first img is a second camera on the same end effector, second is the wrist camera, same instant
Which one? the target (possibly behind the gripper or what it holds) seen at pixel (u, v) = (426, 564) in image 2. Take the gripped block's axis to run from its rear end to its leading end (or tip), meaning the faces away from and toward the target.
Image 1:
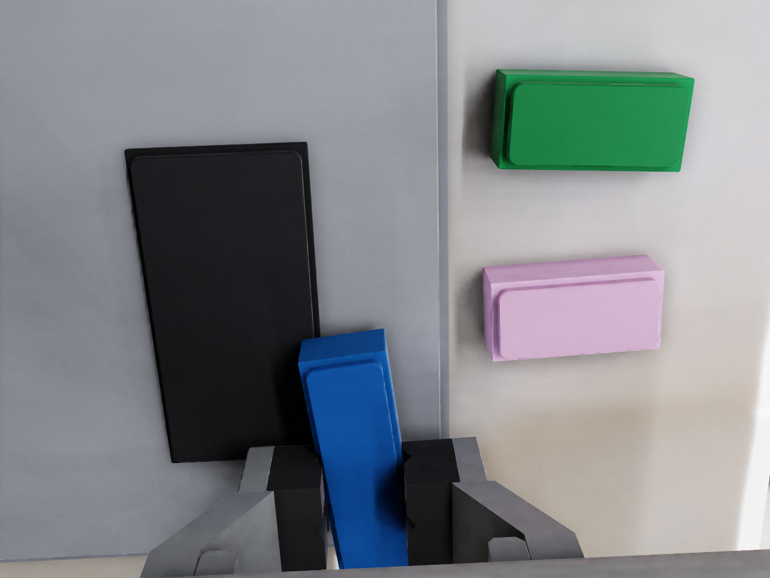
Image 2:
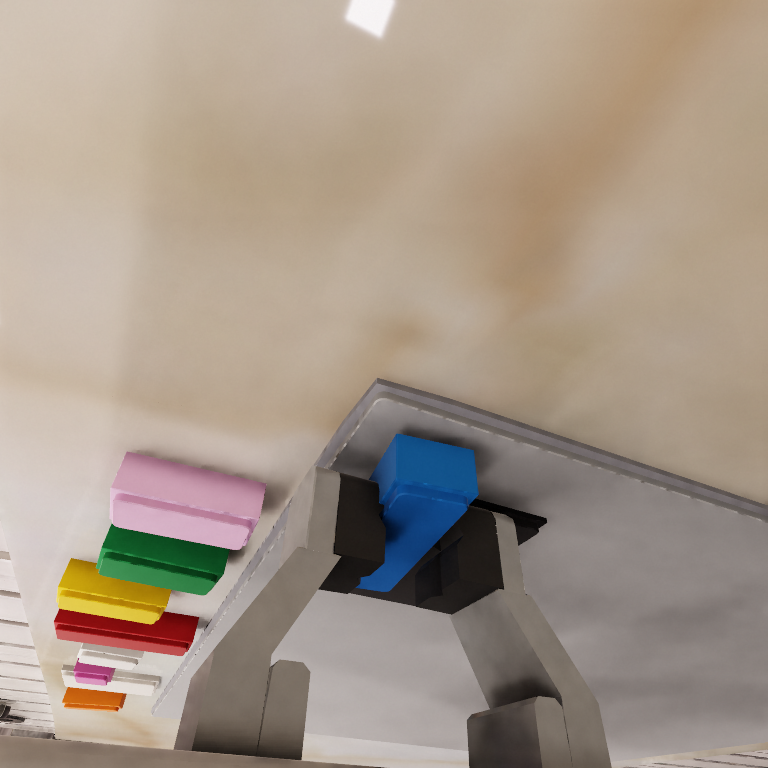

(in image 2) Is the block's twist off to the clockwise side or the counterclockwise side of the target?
counterclockwise
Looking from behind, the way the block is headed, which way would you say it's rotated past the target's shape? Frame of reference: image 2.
Counterclockwise.
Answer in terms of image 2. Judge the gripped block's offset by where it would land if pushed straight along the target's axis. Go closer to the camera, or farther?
Farther.
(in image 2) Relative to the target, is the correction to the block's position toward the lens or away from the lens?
Away from the lens
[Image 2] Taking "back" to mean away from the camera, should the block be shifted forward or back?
back
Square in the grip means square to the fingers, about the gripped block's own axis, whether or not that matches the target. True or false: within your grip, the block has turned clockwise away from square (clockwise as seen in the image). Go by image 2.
False
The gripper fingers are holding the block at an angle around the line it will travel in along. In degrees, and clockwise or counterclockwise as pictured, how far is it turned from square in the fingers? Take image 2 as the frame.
6 degrees, counterclockwise
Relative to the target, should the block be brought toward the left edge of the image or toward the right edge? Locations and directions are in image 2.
It should be brought toward the right edge.
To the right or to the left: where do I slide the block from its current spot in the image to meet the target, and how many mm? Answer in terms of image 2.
To the right, 7.9 mm
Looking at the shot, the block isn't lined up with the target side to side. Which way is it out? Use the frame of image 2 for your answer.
Left
